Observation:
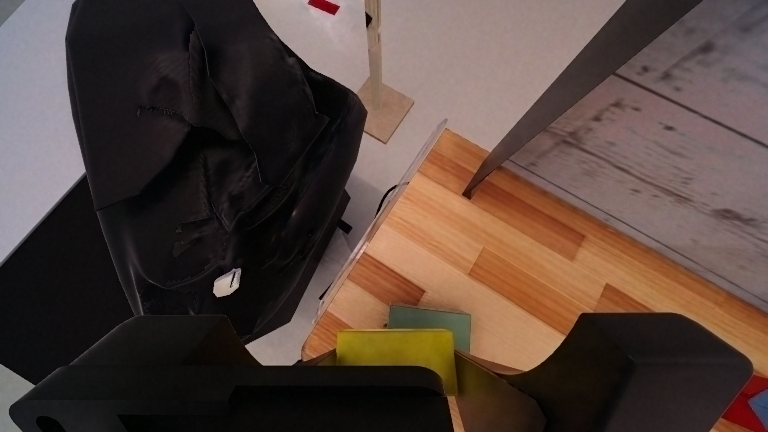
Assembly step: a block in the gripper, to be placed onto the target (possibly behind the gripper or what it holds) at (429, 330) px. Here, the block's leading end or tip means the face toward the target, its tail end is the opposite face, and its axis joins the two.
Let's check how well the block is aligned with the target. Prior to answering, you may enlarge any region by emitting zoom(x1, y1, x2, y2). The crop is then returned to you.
zoom(240, 132, 540, 432)
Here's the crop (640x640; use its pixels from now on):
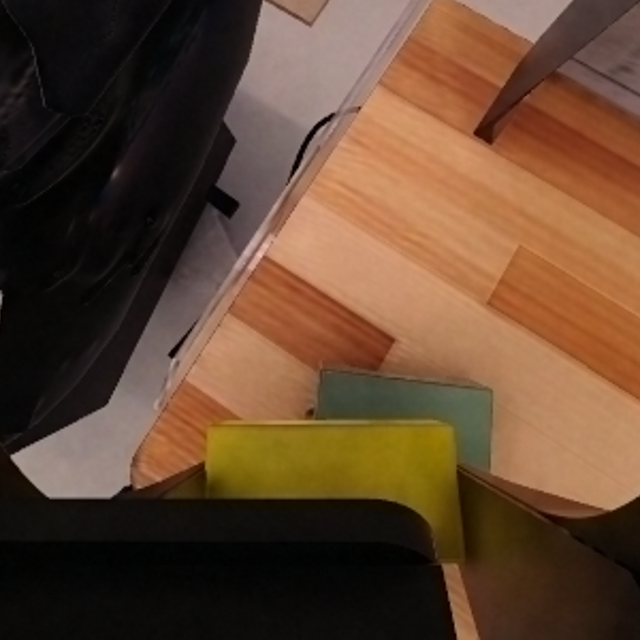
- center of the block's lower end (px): (329, 475)
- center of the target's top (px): (403, 424)
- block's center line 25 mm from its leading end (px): (331, 489)
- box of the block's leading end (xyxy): [220, 419, 442, 535]
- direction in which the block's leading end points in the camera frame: [0.02, 0.37, 0.93]
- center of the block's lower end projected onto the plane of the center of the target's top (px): (326, 444)
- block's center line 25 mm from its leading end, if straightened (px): (332, 508)

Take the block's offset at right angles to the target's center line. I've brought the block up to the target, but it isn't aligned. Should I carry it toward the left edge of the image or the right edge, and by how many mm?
The right edge, 26.5 mm

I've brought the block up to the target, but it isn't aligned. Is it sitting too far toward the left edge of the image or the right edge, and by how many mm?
The left edge, 26.5 mm

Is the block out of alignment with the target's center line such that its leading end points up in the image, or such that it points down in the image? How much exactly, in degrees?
down, 9 degrees

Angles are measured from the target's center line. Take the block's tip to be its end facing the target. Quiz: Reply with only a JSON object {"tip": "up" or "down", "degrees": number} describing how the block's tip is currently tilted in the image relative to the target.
{"tip": "down", "degrees": 9}

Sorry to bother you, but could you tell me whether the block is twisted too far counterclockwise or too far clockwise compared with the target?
Counterclockwise

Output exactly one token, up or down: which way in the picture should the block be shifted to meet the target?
up

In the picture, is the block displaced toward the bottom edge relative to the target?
Yes
